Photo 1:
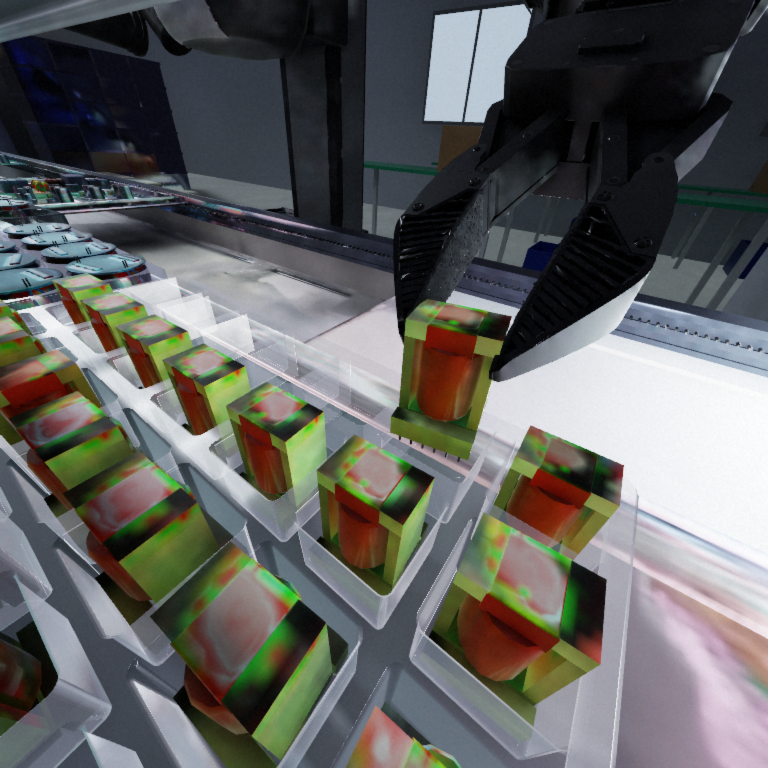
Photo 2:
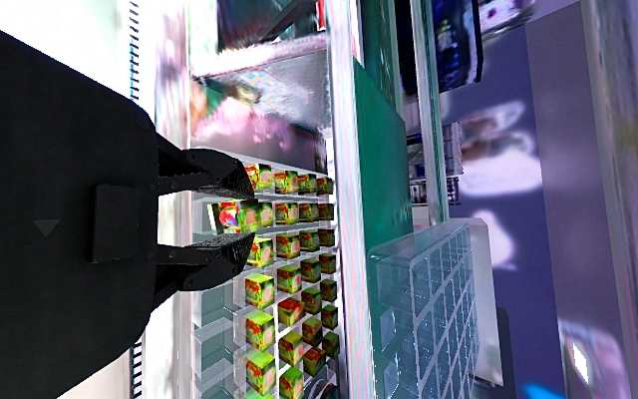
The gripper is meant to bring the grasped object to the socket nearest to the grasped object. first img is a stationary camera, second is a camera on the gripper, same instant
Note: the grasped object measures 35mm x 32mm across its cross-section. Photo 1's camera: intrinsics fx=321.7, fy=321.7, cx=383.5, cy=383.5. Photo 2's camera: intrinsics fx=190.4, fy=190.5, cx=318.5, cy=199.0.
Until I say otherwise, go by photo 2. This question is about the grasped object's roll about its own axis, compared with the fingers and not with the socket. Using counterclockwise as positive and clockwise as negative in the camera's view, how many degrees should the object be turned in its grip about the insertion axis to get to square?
-11°
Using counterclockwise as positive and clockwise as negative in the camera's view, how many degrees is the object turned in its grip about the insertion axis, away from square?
+11°
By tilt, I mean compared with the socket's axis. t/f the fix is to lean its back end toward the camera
true
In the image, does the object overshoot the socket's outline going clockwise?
No.
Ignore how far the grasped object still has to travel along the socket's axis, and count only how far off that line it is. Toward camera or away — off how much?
1 mm away from the camera.
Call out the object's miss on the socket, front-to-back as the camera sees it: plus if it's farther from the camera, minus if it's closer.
+1 mm
